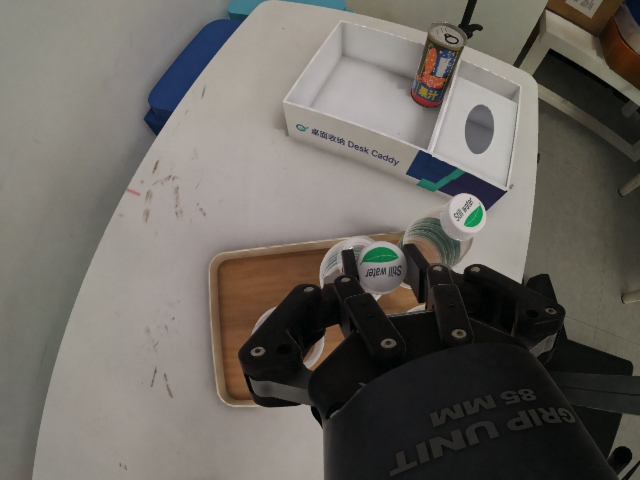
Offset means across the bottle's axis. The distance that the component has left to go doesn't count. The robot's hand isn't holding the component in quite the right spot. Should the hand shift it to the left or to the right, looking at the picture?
It should shift it to the left.
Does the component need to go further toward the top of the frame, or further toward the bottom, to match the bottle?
Further toward the top
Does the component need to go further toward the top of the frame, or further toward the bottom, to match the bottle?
Further toward the top
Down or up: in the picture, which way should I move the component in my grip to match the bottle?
up
